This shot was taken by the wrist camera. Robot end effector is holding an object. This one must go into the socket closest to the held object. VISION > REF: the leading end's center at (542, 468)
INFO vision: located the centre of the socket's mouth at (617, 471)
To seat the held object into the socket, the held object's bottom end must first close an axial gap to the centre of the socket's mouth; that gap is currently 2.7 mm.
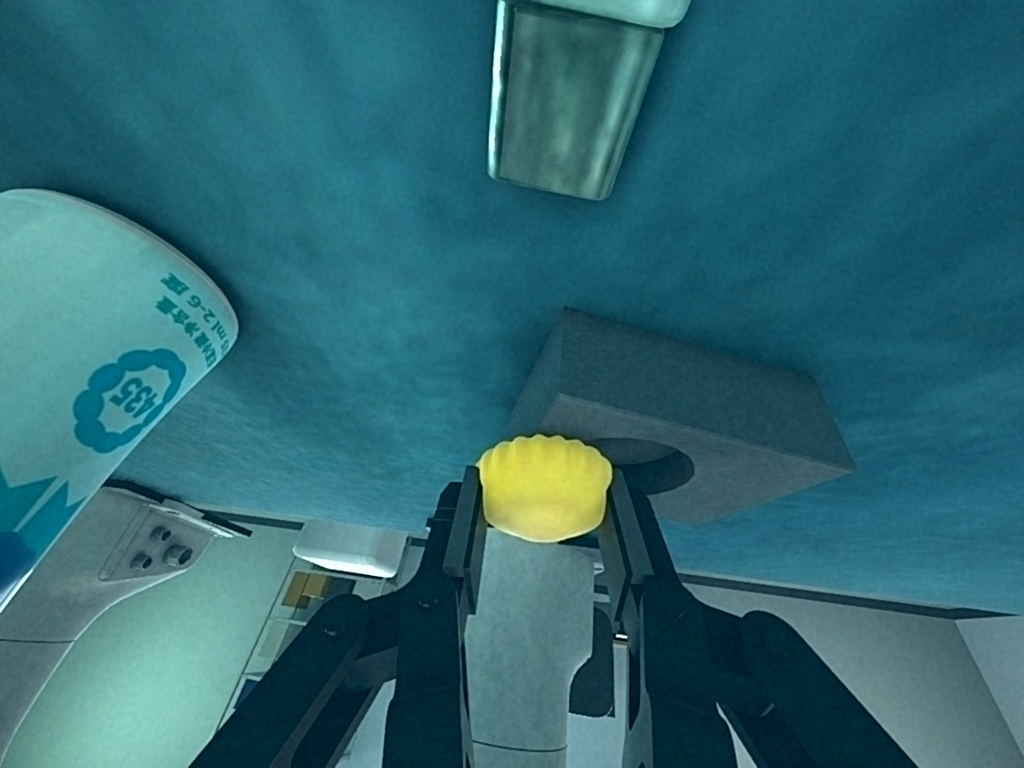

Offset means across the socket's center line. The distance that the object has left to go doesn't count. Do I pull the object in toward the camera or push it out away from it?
Push it out away from the camera, 5 mm.
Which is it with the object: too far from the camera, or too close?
Too close to the camera, 5 mm.
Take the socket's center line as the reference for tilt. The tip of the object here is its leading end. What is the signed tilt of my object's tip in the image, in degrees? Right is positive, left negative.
-6°
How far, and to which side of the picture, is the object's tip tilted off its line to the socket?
6° to the left
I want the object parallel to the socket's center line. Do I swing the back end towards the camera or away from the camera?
Away
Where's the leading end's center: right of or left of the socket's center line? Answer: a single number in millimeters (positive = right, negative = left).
-26
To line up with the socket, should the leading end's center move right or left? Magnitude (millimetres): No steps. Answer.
Right, 26 mm
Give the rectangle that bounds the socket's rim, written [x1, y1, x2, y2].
[547, 437, 695, 496]
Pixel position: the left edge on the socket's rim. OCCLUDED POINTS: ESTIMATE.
(547, 467)
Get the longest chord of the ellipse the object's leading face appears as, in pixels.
128 px
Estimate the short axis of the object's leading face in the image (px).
64 px
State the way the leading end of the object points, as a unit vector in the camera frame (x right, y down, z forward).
[0.05, -0.74, 0.67]
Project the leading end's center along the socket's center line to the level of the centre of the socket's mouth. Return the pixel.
(543, 460)
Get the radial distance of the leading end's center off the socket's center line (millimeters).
26 mm
